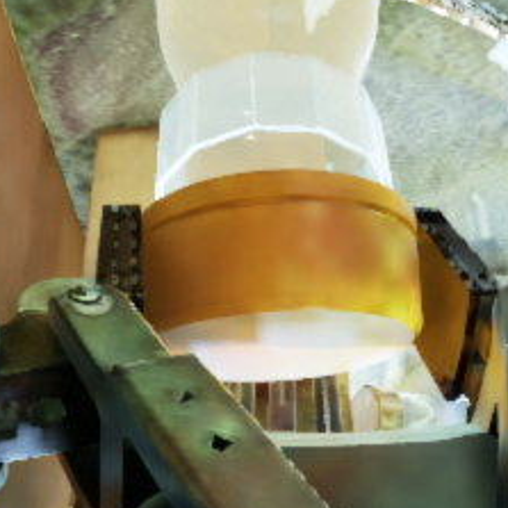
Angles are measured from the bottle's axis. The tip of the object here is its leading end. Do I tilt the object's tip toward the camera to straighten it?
No.

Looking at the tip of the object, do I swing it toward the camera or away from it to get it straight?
Away

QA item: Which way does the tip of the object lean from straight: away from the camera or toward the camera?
The tip leans 16° toward the camera.

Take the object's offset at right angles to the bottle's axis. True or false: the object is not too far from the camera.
True

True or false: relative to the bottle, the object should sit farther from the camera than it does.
True
